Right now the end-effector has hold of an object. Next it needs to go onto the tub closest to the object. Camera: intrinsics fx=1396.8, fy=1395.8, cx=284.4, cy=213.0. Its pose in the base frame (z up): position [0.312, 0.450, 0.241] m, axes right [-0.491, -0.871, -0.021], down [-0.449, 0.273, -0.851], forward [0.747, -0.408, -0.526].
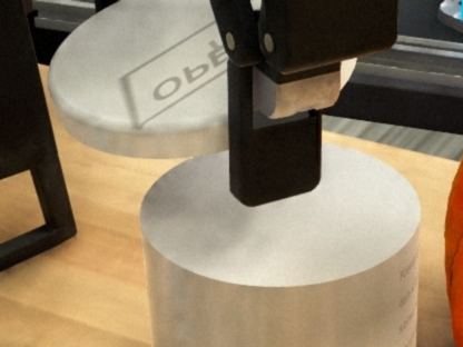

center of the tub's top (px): (279, 206)
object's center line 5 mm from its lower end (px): (201, 55)
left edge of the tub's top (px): (137, 212)
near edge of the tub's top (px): (286, 287)
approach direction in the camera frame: [0.02, 0.85, 0.53]
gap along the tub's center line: 32.8 mm
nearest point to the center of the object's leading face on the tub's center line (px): (277, 94)
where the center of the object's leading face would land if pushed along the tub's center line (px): (211, 181)
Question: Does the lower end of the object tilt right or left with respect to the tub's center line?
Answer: right
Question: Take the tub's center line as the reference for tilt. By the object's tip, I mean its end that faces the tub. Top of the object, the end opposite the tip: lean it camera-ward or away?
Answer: Away
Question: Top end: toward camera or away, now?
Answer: toward
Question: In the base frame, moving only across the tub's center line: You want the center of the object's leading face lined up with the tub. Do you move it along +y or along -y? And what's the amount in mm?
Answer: -y, 9.6 mm
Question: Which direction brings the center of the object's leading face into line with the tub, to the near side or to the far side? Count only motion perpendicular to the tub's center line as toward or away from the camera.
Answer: near side
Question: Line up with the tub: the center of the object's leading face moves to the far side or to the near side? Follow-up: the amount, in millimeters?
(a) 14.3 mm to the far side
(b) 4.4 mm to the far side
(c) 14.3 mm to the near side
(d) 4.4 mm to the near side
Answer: c
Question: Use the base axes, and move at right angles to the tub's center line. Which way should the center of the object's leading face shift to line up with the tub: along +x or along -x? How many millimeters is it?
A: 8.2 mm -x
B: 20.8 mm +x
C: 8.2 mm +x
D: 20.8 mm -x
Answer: D
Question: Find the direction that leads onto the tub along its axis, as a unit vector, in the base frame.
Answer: [0.00, 0.00, -1.00]
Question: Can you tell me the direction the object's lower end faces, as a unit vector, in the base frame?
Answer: [-0.01, -0.16, -0.99]
